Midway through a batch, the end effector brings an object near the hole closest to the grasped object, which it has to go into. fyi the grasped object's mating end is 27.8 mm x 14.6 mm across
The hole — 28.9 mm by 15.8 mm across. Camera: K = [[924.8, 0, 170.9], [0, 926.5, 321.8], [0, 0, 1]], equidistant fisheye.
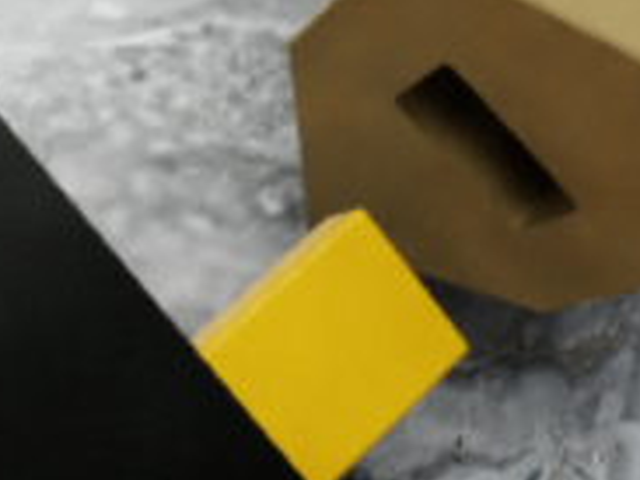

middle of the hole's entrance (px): (485, 152)
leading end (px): (399, 280)
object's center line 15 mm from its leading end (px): (331, 345)
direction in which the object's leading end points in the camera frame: [0.74, -0.66, 0.14]
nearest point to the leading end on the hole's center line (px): (427, 232)
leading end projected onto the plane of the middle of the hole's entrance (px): (454, 205)
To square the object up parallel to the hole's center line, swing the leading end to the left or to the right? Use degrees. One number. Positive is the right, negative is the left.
-9
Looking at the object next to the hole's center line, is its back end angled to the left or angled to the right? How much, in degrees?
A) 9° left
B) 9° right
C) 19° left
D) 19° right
A
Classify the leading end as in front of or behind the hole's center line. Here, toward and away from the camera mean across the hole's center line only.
behind
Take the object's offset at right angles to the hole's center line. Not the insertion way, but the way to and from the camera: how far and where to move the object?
17 mm closer to the camera
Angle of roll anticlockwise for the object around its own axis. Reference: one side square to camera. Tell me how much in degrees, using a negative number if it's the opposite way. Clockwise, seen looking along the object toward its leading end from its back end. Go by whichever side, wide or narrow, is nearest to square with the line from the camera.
-15
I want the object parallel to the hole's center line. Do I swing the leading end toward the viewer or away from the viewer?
away
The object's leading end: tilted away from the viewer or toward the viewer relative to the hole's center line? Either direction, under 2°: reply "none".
toward
